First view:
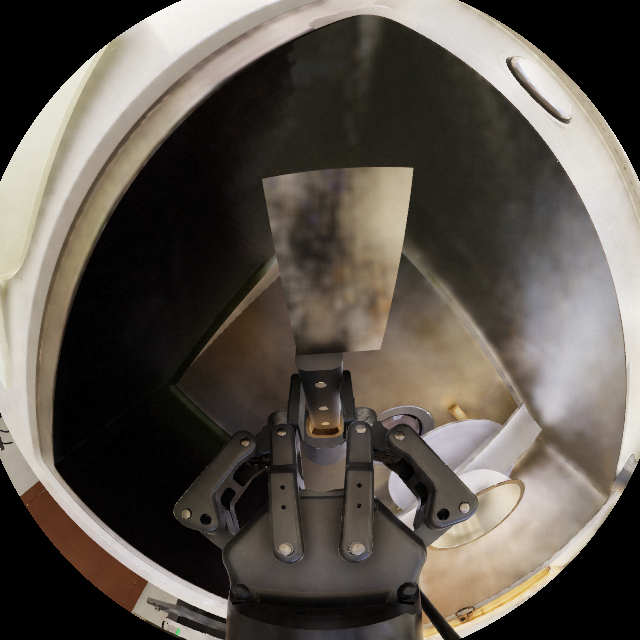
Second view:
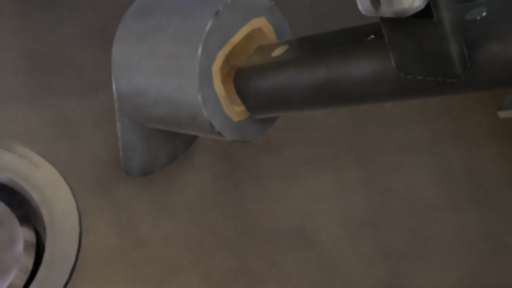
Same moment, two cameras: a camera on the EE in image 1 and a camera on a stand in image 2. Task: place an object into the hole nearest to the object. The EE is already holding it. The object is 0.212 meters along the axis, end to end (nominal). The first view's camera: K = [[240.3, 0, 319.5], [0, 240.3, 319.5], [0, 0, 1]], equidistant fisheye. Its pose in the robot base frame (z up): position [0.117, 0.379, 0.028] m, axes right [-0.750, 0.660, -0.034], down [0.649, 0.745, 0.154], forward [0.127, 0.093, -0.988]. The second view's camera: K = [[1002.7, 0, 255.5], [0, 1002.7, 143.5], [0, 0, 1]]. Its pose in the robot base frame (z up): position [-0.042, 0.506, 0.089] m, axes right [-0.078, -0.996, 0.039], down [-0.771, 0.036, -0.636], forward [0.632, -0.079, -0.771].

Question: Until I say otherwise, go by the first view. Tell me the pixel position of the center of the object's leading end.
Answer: (325, 419)

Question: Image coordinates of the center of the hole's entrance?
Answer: (324, 424)

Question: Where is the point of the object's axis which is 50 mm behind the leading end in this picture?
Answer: (323, 400)

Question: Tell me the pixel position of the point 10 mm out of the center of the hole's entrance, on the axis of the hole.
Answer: (324, 419)

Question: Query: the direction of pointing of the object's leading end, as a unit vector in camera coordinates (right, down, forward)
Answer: [0.06, 0.66, 0.75]

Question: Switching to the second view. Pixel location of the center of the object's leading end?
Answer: (260, 80)

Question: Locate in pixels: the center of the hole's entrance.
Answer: (249, 68)

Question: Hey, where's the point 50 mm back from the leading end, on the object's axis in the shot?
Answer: (364, 63)

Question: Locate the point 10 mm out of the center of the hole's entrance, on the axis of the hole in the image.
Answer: (270, 70)

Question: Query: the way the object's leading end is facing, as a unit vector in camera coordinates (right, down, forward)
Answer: [-0.66, 0.06, 0.75]

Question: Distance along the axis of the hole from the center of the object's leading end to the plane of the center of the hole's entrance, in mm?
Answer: 4.6 mm

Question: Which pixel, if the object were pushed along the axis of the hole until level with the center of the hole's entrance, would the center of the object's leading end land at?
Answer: (250, 79)

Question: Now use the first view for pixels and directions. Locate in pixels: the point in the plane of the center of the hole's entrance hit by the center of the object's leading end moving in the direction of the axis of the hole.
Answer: (326, 421)

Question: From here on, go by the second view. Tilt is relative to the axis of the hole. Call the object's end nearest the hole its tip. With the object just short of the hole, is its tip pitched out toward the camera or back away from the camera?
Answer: Back away from the camera

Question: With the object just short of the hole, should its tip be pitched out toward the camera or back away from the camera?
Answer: Out toward the camera

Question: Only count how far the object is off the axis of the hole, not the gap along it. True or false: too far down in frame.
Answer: True

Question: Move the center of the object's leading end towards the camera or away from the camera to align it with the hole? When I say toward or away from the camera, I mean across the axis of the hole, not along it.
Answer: Towards

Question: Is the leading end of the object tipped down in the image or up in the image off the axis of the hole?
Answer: Down

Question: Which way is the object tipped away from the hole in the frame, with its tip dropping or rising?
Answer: dropping

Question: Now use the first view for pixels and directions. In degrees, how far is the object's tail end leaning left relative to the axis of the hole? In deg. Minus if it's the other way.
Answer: 1
